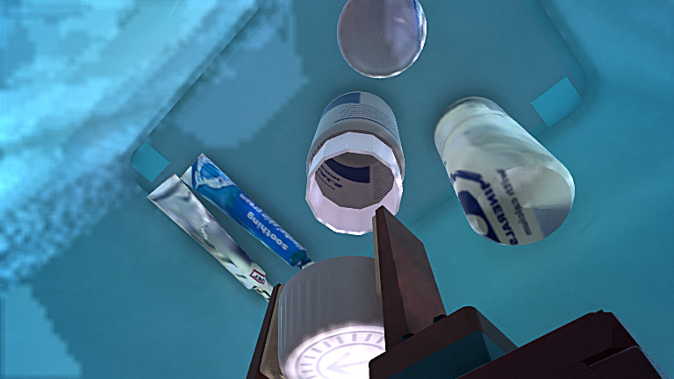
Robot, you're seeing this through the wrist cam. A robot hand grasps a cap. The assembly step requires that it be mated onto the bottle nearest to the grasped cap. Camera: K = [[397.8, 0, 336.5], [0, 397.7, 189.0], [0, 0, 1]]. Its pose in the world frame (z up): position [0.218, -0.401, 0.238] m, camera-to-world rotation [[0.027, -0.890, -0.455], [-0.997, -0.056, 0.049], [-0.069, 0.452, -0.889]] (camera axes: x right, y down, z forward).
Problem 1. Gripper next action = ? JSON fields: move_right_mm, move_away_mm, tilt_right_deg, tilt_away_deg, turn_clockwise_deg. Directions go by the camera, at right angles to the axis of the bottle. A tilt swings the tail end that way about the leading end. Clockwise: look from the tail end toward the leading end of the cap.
{"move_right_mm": 0.3, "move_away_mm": -22.4, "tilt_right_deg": -9, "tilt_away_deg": -11, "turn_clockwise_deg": 0}
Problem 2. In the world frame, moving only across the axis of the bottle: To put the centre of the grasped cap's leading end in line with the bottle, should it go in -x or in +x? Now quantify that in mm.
22 mm +x
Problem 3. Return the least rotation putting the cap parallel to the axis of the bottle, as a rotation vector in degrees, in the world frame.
[-9, 11, 0]
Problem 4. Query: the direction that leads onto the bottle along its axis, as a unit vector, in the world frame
[0.00, 0.00, -1.00]
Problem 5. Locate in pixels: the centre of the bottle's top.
(353, 193)
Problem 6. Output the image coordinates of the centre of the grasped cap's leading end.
(345, 300)
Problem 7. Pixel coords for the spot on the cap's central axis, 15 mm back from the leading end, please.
(350, 338)
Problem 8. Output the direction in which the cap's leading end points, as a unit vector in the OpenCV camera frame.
[-0.09, -0.61, 0.78]
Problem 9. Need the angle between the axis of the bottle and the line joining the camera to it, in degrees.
27.6
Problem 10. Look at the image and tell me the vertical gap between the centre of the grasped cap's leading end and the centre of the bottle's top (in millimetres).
39
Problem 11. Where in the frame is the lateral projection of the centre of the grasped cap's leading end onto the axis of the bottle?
(349, 248)
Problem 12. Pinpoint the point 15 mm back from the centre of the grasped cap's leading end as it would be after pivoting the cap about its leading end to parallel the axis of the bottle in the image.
(342, 332)
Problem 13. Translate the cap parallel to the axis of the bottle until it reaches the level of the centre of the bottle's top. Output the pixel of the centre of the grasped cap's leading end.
(349, 238)
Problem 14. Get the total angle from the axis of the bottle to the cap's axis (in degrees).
14.4
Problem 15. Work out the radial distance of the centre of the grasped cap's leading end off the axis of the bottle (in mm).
22
